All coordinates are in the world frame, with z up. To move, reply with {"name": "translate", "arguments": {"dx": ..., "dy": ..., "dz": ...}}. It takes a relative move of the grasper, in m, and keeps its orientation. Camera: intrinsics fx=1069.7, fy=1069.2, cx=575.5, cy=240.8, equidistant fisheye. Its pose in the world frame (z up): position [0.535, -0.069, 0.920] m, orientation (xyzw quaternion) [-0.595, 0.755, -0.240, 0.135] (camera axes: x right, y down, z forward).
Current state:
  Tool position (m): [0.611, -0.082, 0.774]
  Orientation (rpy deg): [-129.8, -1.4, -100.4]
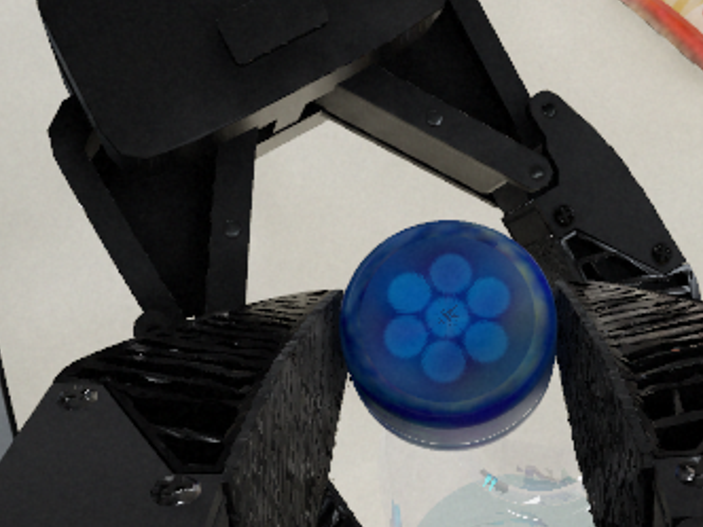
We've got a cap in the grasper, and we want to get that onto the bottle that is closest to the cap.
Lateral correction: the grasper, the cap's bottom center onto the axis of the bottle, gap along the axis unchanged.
{"name": "translate", "arguments": {"dx": -0.003, "dy": -0.014, "dz": 0.000}}
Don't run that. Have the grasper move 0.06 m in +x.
{"name": "translate", "arguments": {"dx": 0.060, "dy": 0.000, "dz": 0.000}}
